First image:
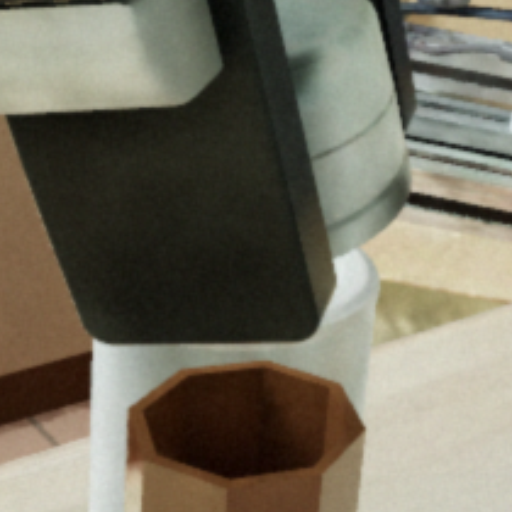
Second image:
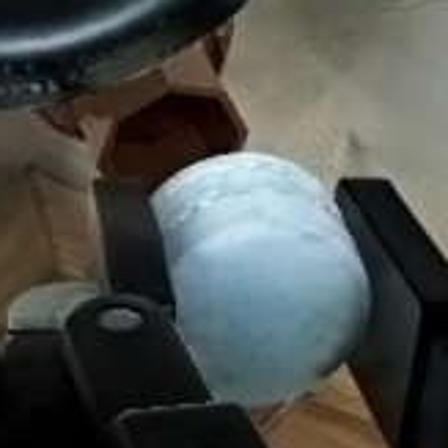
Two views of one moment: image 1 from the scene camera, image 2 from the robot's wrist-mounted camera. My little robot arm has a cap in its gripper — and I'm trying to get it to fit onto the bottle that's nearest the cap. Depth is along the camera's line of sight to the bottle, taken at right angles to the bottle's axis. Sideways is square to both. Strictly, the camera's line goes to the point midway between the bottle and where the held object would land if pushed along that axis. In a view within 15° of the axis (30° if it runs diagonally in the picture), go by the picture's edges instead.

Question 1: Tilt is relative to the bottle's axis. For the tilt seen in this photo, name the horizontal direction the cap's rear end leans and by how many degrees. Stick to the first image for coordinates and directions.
Left, 13°

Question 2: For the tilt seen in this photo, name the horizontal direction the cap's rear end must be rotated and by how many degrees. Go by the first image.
Right, 13°

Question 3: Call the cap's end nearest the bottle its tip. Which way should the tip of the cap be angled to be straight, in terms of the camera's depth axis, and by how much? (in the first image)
Toward the camera, 6°

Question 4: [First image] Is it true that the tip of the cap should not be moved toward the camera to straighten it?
No

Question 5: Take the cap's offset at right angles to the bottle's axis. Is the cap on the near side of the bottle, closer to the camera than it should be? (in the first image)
No

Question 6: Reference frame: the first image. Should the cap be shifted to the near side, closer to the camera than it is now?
Yes
